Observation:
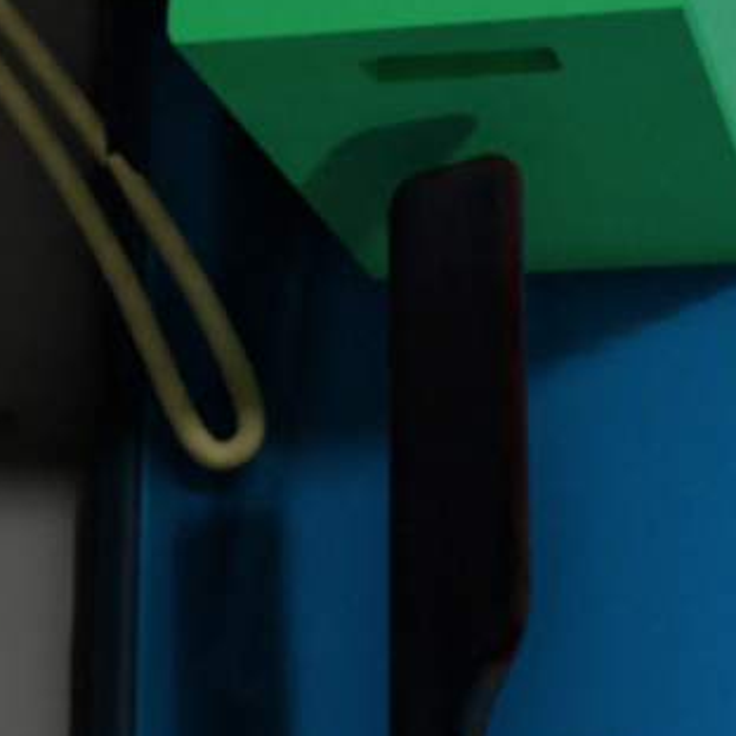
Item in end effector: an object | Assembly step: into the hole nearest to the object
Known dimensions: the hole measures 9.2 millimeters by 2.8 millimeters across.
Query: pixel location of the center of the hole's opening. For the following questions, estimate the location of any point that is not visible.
(460, 64)
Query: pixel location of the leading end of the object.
(459, 158)
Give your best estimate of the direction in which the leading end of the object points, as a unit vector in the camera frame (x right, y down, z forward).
[0.04, -1.00, 0.06]
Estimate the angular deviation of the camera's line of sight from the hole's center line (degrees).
66.0°
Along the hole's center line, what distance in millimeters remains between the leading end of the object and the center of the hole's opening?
3.5 mm
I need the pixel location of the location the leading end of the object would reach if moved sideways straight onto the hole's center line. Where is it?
(456, 139)
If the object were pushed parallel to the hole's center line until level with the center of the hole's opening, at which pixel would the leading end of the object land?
(463, 84)
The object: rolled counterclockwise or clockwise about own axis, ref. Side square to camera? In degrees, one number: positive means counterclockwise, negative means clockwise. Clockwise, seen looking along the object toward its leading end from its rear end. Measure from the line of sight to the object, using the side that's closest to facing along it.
+18.7
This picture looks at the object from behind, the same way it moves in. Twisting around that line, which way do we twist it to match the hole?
Clockwise.
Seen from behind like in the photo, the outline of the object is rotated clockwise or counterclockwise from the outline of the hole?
counterclockwise
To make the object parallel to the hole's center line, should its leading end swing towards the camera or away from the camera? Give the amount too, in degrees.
away, 2.9°
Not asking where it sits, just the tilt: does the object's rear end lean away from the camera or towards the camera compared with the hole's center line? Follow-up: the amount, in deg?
away, 2.9°
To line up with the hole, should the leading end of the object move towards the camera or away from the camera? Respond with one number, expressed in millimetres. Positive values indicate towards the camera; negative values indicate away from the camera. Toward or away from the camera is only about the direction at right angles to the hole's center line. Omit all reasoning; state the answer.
+2.2
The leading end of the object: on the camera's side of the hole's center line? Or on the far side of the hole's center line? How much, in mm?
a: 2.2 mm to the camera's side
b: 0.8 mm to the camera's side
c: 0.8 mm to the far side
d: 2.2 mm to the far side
d
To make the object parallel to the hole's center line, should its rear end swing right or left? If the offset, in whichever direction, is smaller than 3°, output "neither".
neither
